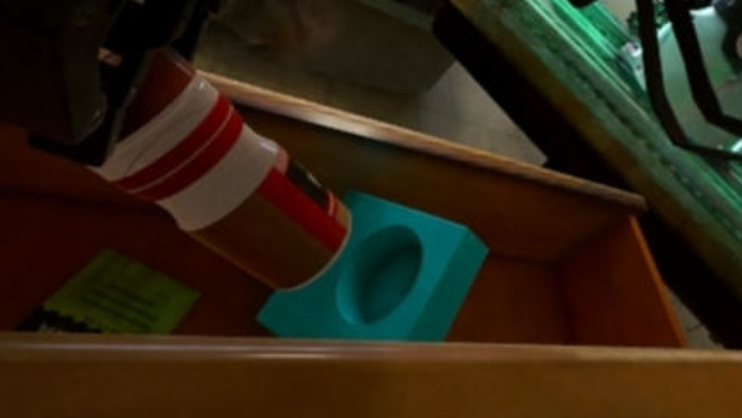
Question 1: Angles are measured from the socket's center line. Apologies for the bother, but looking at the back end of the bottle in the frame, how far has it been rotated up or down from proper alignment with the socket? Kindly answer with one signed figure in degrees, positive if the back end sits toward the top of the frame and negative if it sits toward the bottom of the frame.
+3°
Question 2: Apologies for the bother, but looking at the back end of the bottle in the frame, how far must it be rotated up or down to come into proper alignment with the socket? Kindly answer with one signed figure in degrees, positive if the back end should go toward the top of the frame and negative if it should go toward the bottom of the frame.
-3°
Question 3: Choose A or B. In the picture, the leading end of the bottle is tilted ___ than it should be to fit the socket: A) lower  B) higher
A
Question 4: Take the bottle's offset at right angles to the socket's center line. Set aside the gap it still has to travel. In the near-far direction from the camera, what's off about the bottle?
It's too far from the camera.
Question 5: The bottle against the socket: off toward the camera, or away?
away
